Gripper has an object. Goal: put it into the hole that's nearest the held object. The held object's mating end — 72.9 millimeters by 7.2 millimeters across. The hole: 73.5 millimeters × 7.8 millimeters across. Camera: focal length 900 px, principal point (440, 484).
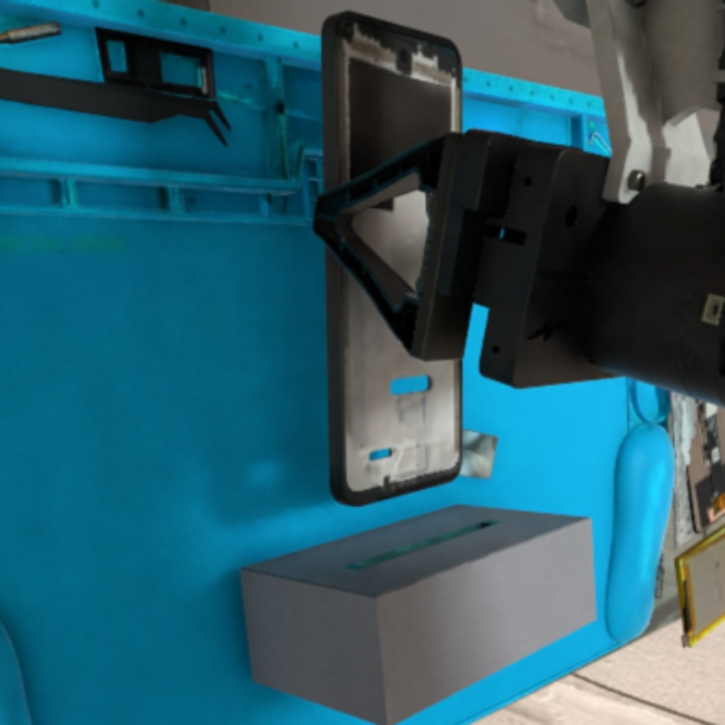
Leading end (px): (401, 493)
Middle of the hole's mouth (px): (428, 542)
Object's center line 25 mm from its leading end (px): (399, 429)
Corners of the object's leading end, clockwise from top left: (337, 507), (443, 479), (457, 481), (351, 509)
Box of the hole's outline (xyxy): [352, 522, 494, 566]
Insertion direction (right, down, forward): [0.08, 0.98, 0.17]
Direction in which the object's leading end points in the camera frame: [0.01, 0.98, 0.19]

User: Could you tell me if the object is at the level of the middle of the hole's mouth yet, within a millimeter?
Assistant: No
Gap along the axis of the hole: 21.3 mm
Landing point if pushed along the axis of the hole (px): (405, 546)

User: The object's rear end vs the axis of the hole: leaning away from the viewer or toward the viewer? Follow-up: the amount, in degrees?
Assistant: Toward, 1.1°

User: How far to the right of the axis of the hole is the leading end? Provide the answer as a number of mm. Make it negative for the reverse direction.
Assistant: -9.0

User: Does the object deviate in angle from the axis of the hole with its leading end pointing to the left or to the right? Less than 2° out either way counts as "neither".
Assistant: Left

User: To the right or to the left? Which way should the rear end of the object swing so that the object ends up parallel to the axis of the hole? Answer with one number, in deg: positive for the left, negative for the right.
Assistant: 3.6

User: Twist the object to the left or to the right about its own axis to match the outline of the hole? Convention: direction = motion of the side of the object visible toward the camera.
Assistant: Left

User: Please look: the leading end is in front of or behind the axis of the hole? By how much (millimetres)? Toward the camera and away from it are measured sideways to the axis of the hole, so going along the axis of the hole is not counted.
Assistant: Unclear from this view: probably between 11.0 mm in front and 1.0 mm behind. I'd look again from closer, or from another side.
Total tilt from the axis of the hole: 3.7°
